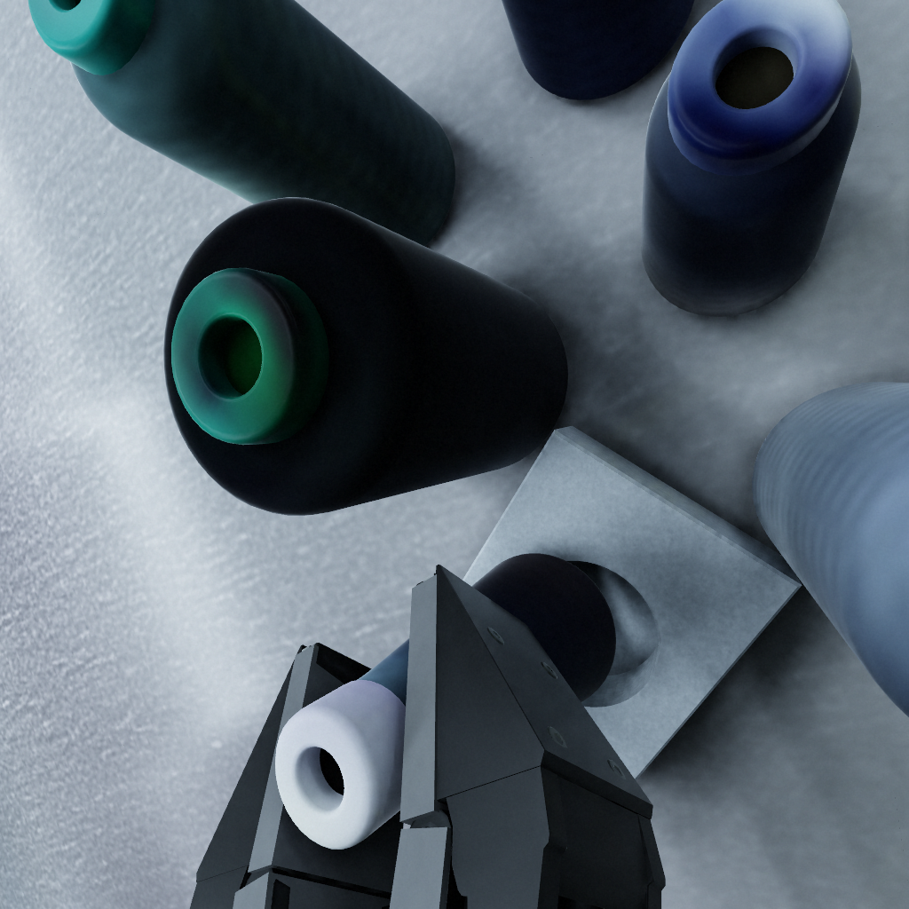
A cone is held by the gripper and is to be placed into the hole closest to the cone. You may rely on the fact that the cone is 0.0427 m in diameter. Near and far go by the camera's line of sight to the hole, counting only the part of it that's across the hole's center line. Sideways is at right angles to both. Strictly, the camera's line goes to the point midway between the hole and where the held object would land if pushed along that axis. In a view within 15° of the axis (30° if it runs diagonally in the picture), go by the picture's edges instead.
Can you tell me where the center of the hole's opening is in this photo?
(579, 634)
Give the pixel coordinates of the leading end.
(542, 626)
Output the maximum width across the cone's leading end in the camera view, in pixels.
156 px
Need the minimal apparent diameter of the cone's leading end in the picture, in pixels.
132 px
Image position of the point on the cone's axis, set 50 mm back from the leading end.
(457, 685)
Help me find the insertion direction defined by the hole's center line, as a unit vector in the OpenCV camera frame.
[0.40, -0.09, 0.91]
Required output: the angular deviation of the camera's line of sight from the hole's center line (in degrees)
25.5°
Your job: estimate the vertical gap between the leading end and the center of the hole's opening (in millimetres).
7.1 mm
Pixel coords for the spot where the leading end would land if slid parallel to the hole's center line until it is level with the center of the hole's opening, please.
(548, 618)
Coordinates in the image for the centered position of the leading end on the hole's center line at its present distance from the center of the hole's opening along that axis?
(574, 644)
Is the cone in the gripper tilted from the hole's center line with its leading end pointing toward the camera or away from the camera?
away
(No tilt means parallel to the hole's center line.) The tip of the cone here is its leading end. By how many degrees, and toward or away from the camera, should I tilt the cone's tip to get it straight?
3.2 degrees, toward the camera.
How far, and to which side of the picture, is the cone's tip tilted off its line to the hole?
8.4° to the right
